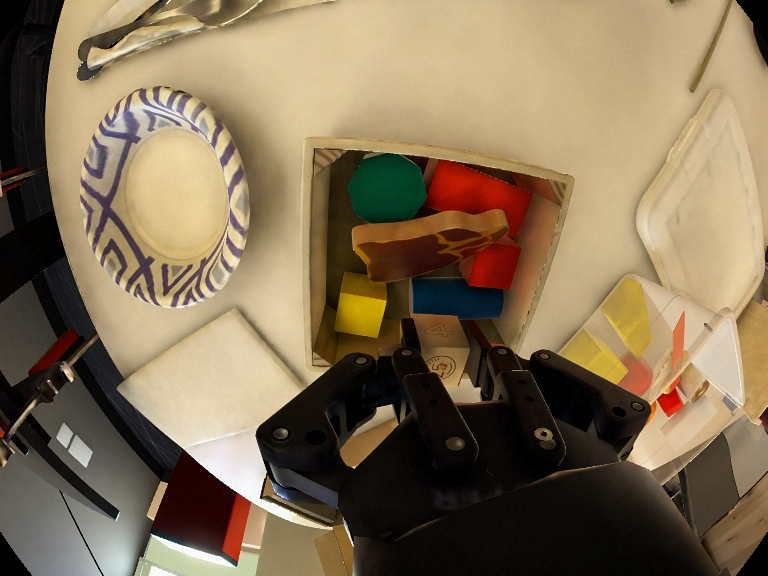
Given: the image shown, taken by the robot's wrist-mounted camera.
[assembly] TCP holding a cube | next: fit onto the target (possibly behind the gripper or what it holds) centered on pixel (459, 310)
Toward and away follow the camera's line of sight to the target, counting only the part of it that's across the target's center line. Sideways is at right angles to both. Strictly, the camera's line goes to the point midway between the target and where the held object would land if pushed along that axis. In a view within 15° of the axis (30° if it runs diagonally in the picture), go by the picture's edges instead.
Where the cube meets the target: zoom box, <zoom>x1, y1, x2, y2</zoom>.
<zoom>240, 170, 560, 490</zoom>
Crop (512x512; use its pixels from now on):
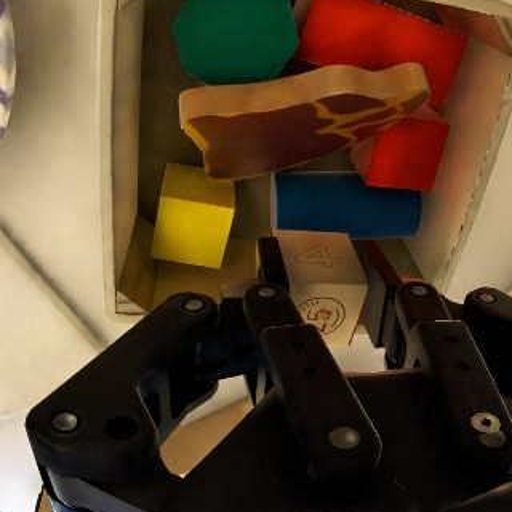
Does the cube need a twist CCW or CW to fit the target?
It needs a 6° twist CCW.
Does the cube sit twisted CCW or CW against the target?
It sits twisted 6° CW.
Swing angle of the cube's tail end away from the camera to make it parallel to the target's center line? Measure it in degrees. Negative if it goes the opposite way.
-2
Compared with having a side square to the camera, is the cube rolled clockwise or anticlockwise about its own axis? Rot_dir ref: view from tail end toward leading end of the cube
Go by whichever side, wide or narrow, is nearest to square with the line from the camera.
clockwise
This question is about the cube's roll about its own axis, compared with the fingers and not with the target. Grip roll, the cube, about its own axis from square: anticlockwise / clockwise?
clockwise
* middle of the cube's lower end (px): (302, 262)
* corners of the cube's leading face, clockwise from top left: (269, 228), (349, 232), (332, 292), (258, 290)
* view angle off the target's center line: 35°
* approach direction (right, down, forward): [-0.02, -0.47, 0.88]
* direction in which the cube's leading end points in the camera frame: [-0.04, -0.49, 0.87]
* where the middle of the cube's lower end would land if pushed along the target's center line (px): (296, 235)
